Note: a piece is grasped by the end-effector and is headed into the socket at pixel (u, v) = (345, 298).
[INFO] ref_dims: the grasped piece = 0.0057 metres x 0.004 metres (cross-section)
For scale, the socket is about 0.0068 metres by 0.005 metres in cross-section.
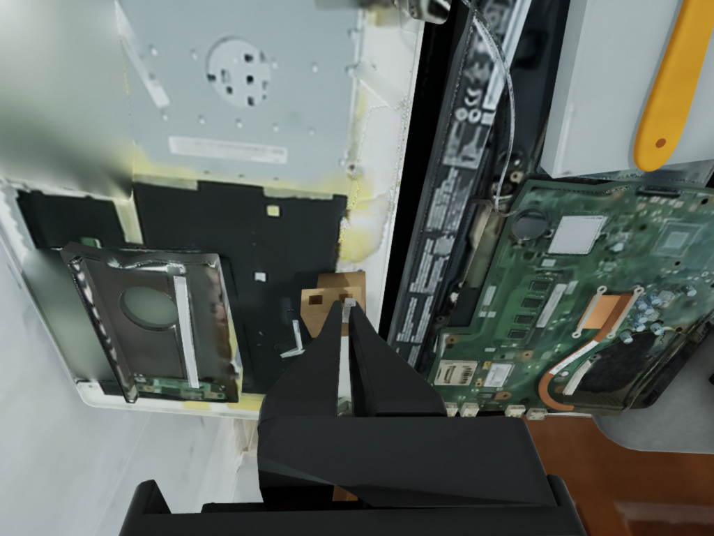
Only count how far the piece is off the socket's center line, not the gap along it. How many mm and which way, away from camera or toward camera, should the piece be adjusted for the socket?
13.3 mm away from the camera.

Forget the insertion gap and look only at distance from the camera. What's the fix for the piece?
Move it away from the camera.

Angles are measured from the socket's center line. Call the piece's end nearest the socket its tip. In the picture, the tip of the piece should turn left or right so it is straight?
right

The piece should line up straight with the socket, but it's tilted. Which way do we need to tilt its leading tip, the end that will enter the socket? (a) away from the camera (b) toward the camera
b
